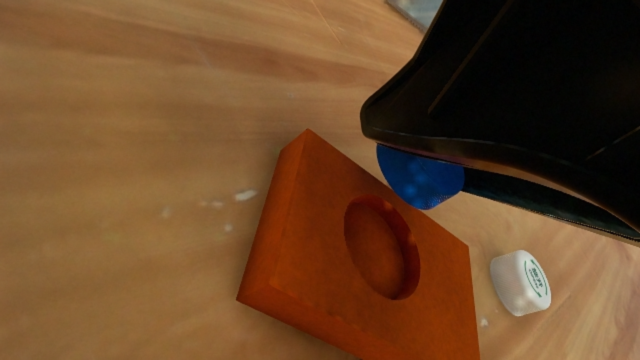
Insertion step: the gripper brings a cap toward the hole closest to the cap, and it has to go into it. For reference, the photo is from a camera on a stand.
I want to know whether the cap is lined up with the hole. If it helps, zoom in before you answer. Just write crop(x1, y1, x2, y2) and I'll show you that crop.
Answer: crop(240, 50, 550, 360)
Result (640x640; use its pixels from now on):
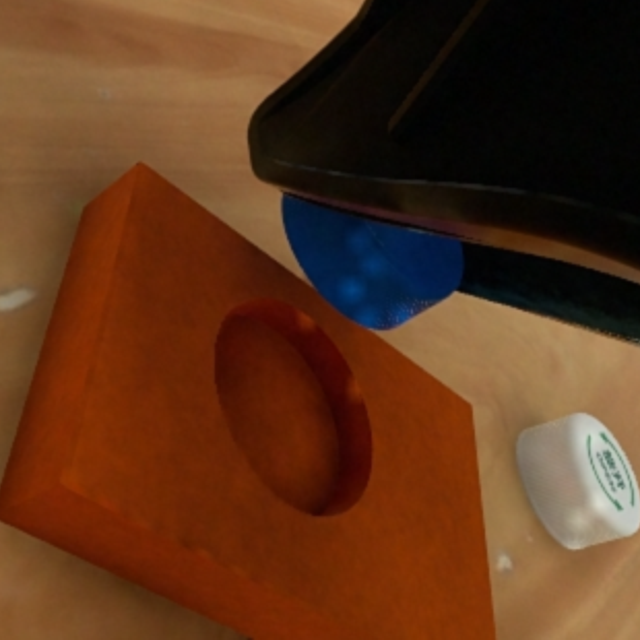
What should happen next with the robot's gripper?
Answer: Tilt the cap's back end 3 degrees toward the bottom of the picture and 3 degrees away from the viewer, pivoting on its leading end. Shift the cap 18 mm toward the bottom of the picture and 16 mm toward the viewer. Then push it straight in.
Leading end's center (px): [348, 247]
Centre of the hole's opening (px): [298, 401]
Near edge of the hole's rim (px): [234, 441]
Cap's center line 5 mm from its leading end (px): [371, 232]
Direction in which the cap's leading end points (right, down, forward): [-0.59, 0.46, 0.66]
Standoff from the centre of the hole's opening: 12 mm
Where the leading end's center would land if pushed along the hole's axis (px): [293, 279]
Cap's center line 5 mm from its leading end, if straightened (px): [372, 233]
